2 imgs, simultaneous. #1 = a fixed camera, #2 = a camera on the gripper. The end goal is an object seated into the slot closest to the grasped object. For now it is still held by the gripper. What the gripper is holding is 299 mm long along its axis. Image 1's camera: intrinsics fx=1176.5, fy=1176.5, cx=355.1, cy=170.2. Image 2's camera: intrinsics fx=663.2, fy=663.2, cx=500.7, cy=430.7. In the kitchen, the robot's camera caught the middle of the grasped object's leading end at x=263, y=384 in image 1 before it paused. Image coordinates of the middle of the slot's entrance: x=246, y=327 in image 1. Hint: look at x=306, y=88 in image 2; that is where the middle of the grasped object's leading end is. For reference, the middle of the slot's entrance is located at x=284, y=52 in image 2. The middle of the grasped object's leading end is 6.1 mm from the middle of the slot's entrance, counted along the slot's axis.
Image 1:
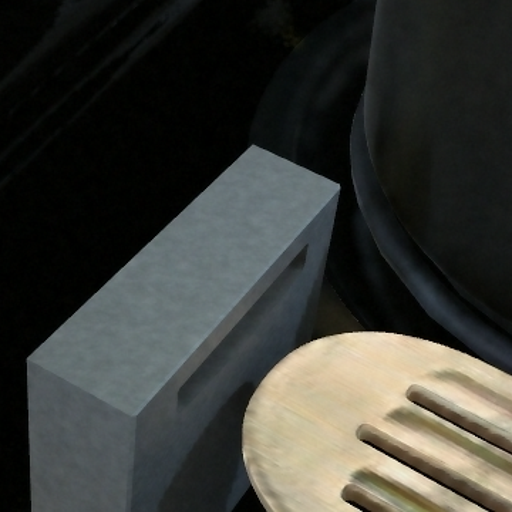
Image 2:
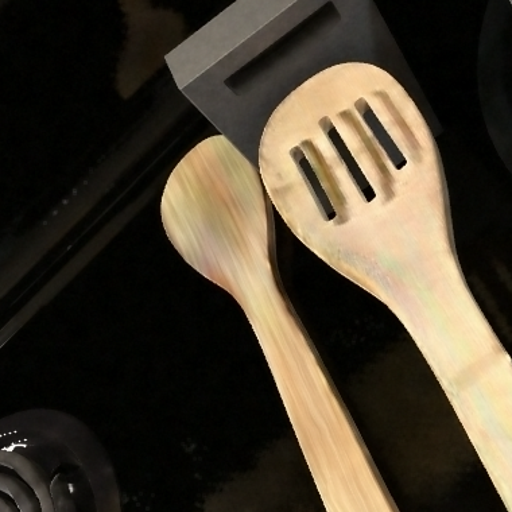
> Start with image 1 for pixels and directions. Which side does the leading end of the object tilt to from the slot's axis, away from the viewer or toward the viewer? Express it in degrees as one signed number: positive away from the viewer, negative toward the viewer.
1
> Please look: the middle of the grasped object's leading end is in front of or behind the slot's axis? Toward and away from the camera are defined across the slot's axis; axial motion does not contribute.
behind
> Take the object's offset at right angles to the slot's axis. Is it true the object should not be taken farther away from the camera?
Yes
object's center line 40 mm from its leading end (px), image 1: x=448, y=480
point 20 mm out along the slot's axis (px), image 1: x=337, y=374
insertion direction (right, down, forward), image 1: [-0.88, -0.40, 0.27]
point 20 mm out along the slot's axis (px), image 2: x=303, y=83
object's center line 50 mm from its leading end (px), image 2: x=355, y=170
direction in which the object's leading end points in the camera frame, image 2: [-0.45, -0.77, 0.45]
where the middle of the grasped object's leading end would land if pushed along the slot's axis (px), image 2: x=300, y=79
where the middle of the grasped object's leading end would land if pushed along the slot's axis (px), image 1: x=237, y=370
